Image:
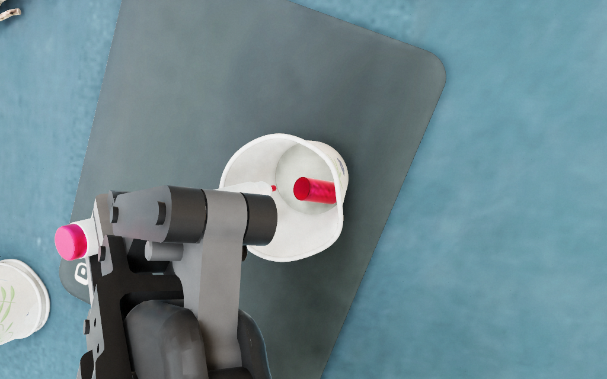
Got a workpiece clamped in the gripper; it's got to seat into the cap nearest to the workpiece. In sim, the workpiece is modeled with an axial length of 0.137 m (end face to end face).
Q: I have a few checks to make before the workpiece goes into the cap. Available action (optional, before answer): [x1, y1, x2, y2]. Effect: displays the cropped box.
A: [230, 140, 330, 240]
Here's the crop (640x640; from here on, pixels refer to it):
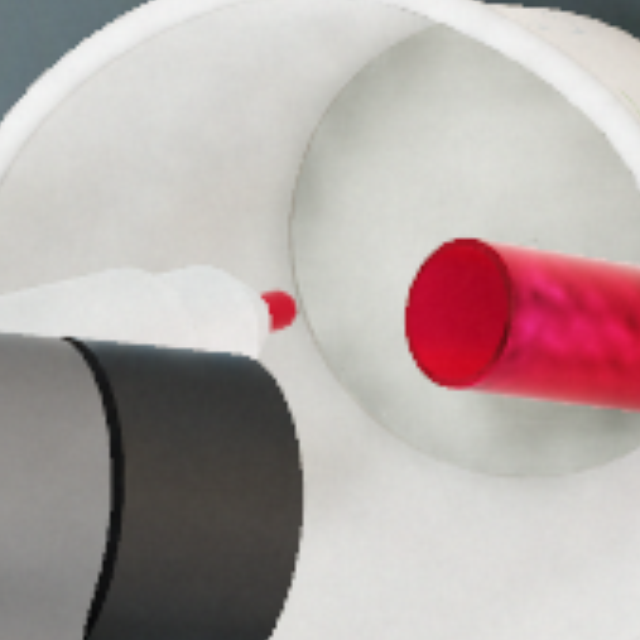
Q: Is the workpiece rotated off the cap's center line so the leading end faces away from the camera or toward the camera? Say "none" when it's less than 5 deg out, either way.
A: away
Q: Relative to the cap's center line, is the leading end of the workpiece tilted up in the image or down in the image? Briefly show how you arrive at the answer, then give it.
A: Leading end at (286, 307)
10 mm back along its center line: (226, 323)
If it were straight, that would be at (208, 296)
The difference has a component of 23.9 px down in the image
At about 10.66 px/mm, that's 23.9 / 10.66 = 2.2 mm
Its rear end leans asin(2.2 / 10) = 13° that way, so its leading end points up in the image
Answer: up
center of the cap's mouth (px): (457, 312)
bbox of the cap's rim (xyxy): [410, 246, 506, 379]
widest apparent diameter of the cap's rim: 133 px
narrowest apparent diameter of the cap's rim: 96 px
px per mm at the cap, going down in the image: 9.8
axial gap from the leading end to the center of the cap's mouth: 23.1 mm
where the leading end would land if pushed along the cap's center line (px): (451, 330)
